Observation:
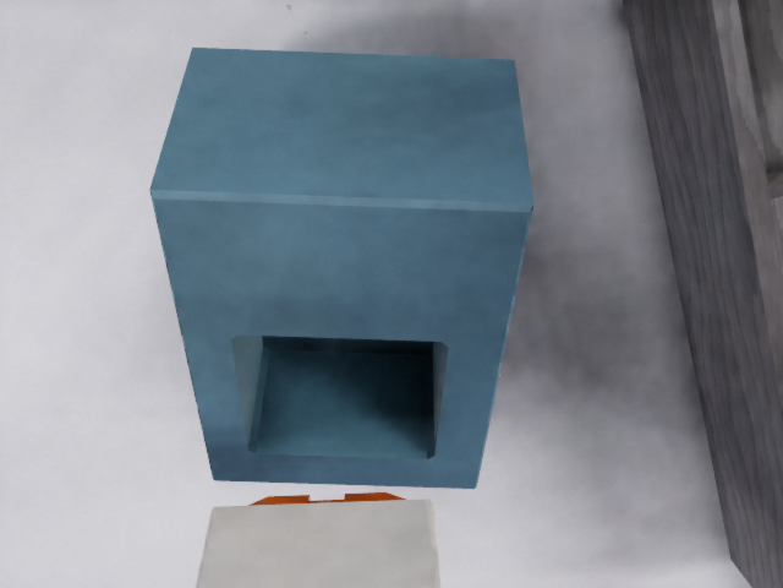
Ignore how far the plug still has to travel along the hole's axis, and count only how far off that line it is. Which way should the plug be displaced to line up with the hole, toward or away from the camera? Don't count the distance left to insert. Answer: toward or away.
toward

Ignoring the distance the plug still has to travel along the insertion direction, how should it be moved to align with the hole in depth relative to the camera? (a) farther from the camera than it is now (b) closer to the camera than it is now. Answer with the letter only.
b

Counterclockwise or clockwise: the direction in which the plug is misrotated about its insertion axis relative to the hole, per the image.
counterclockwise

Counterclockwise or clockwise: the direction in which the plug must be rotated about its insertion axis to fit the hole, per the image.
clockwise

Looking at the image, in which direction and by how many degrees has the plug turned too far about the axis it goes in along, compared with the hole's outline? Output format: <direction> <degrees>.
counterclockwise 4

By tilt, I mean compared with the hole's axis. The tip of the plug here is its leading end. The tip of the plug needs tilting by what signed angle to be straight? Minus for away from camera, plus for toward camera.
+17°
